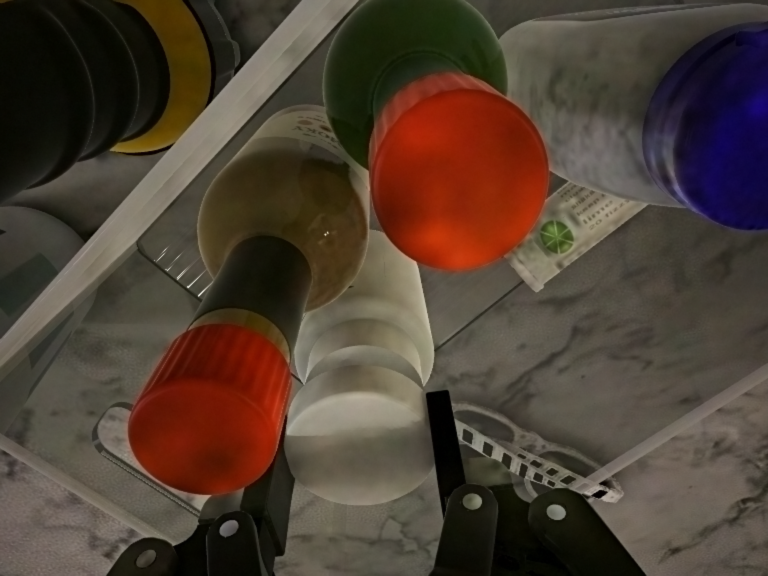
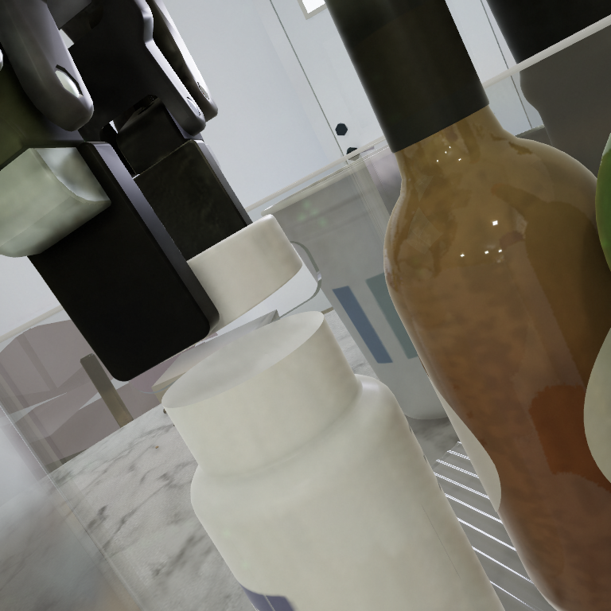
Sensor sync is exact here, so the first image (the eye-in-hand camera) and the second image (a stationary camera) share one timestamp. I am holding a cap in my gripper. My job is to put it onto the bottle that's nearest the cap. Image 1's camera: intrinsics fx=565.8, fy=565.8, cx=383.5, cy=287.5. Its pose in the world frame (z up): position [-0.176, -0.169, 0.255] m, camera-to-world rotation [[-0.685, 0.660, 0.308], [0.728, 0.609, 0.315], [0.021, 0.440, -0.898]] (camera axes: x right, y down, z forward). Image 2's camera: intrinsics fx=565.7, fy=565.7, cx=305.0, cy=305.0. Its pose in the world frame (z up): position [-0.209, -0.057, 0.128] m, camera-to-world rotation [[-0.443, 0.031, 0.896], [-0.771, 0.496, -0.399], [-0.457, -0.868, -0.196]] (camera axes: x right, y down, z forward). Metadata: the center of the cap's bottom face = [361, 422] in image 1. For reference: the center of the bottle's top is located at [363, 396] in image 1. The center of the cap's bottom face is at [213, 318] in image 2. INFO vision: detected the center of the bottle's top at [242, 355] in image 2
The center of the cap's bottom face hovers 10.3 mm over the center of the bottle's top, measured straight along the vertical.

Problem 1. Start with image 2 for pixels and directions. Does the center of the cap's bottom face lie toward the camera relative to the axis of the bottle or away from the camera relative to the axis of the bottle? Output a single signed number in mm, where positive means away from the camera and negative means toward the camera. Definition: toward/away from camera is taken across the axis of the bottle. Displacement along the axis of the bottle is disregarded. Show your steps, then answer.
Image 2: leading end at [213, 318], bottle at [242, 355]
Image 1: leading end at [361, 422], bottle at [363, 396]
Let g be the gap along the axis, d the offset away from image 2's camera, and s the offset to the right in image 2
s ≈ -1.7 mm
In image 2 it looks 10.4 mm out along the axis: 0.98 g + 0.22 d = 10.4
In image 1 it looks -0.6 mm across the axis (right is positive): -0.84 d - 0.54 s = -0.6
Solving: g = 10.2 mm, d = 1.8 mm
Final answer: +1.8

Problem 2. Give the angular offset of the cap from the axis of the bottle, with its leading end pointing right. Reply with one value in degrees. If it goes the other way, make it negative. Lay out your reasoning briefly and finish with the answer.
Leading end at [213, 318]
10 mm back along its center line: [189, 279]
If it were straight, that would be at [191, 278]
The difference has a component of 1.9 px left
At about 4.6 px/mm, that's 1.9 / 4.6 = 0.4 mm
Its rear end leans asin(0.4 / 10) = 2° that way, so its leading end points right
Final answer: +2

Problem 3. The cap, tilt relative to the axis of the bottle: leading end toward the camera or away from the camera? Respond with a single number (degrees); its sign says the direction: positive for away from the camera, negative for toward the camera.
-1
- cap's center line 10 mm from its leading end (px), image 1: [360, 445]
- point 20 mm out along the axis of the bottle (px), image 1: [363, 437]
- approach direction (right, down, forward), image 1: [-0.02, -0.44, 0.90]
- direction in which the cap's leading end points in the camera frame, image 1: [-0.02, -0.48, 0.88]
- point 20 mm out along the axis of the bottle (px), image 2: [198, 276]
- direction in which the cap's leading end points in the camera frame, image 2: [0.50, 0.85, 0.18]
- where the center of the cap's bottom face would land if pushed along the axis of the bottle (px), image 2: [235, 357]
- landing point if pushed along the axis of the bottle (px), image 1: [361, 402]

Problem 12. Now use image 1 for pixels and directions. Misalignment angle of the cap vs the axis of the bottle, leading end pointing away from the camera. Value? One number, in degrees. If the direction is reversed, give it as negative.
-3

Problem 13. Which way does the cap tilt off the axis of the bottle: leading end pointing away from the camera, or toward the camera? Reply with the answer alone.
toward

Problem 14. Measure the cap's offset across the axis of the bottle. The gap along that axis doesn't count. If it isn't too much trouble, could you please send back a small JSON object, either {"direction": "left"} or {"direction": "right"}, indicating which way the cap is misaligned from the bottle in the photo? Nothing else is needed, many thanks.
{"direction": "left"}

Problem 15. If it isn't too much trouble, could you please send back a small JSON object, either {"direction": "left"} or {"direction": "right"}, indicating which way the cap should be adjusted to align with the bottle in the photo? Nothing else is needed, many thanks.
{"direction": "right"}
